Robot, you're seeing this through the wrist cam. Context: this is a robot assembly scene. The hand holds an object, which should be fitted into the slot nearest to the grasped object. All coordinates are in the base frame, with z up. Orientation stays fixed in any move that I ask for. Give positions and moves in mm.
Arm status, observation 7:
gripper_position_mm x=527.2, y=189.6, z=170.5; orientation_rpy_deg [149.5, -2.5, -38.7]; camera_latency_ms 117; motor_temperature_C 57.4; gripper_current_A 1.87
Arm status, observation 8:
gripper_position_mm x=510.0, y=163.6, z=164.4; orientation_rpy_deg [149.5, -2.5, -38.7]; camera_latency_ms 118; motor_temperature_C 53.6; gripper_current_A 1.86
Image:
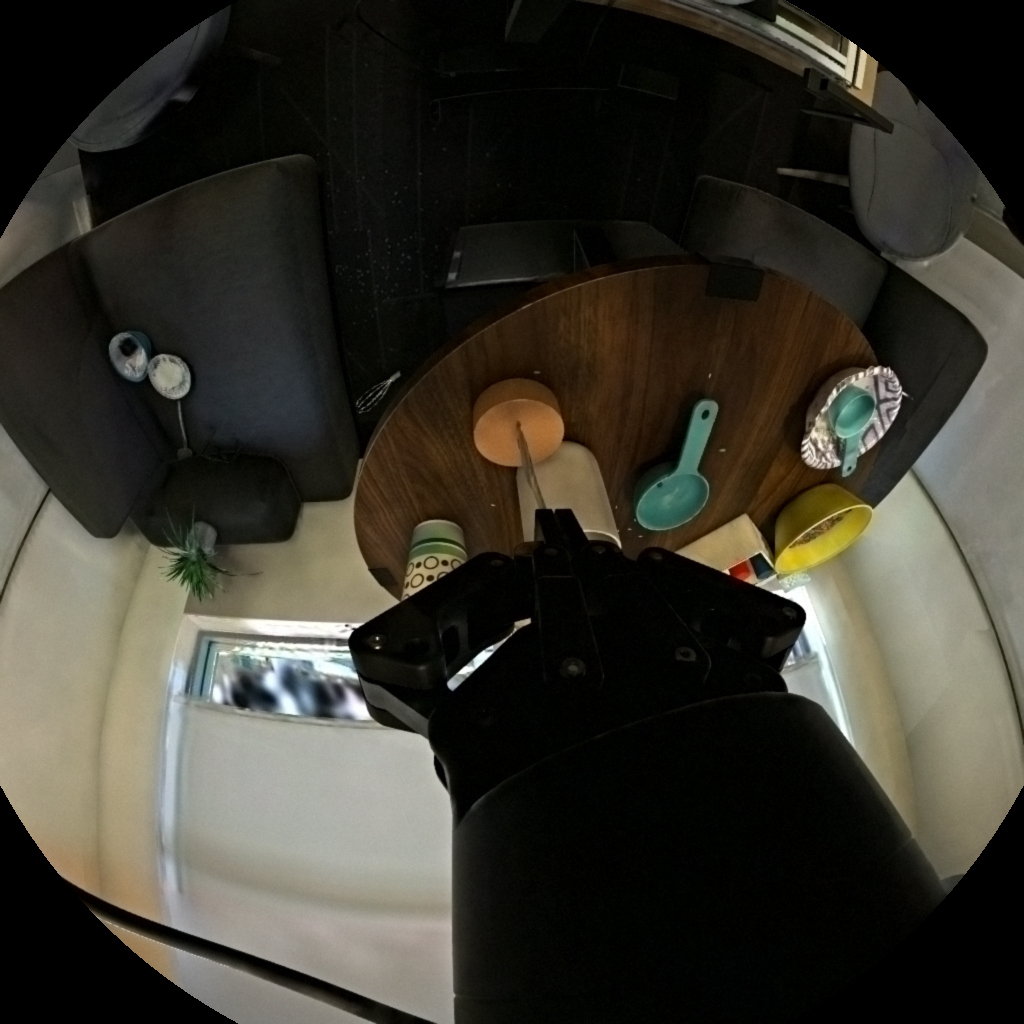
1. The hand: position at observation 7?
x=527.2, y=189.6, z=170.5
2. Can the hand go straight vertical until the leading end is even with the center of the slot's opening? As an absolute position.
x=510.0, y=163.6, z=128.5
